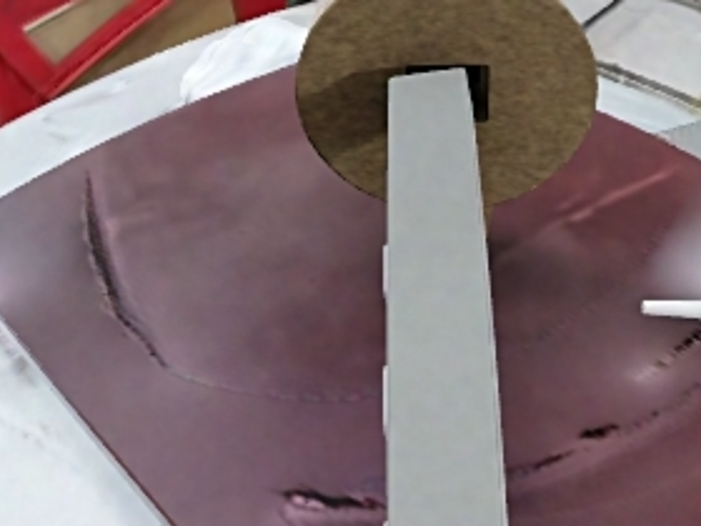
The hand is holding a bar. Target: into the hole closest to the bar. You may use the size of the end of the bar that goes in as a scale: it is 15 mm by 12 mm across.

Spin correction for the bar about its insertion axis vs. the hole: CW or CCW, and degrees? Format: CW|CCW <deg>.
CW 8.3
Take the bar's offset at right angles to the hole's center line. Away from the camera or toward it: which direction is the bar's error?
Toward the camera.
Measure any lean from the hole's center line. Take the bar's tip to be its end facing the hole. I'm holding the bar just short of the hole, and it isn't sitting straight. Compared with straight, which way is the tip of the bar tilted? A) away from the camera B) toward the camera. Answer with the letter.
B
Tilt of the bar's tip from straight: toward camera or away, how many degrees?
Toward, 12.8°
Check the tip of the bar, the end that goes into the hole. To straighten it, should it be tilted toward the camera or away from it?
Away from it
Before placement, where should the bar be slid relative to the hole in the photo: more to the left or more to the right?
It should be slid more to the right.
